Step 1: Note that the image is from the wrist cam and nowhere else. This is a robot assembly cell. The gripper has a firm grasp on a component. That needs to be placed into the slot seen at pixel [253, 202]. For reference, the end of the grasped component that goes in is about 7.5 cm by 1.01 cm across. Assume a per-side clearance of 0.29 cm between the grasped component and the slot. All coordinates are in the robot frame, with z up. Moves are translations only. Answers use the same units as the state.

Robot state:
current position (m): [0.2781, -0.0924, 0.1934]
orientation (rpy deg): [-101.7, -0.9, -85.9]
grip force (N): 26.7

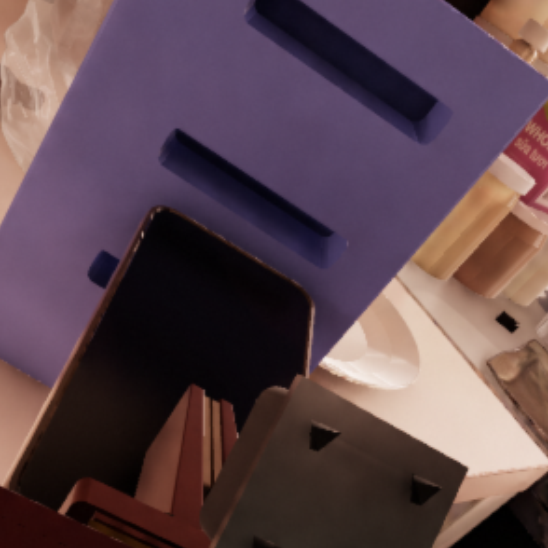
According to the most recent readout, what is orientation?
[-101.7, -0.9, -85.9]
